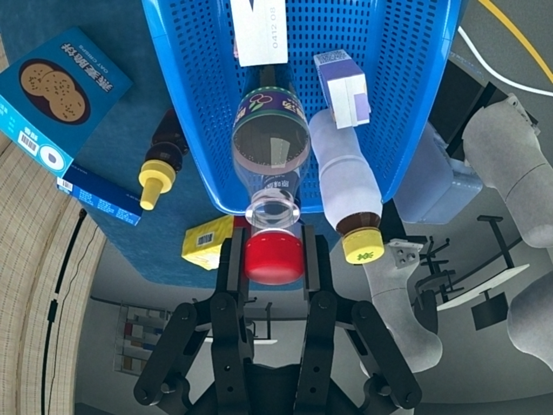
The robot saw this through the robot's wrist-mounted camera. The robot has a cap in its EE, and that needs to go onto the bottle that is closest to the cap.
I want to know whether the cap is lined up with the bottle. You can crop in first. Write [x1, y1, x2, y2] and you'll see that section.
[230, 190, 330, 290]
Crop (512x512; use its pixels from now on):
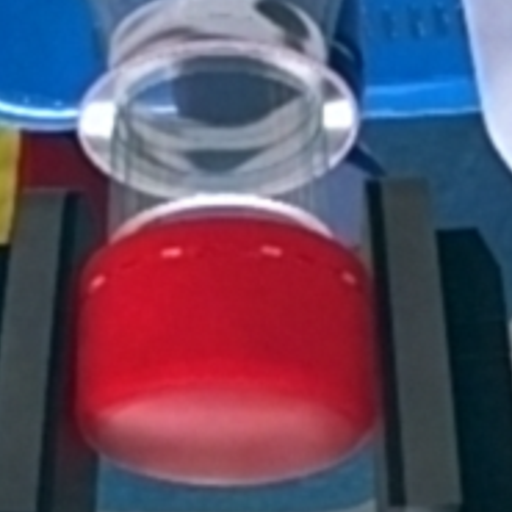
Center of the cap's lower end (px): [225, 291]
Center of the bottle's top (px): [221, 254]
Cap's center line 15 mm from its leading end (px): [225, 422]
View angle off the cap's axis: 61°
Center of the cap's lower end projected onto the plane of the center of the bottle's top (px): [224, 240]

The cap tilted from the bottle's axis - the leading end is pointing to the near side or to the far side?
Far side

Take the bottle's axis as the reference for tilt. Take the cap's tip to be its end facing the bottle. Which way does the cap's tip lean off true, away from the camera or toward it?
Away

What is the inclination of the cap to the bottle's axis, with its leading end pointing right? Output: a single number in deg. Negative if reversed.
1

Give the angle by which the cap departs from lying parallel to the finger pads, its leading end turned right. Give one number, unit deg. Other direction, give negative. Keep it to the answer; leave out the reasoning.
-1

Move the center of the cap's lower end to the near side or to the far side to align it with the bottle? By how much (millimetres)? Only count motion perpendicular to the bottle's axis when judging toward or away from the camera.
Far side, 3.0 mm
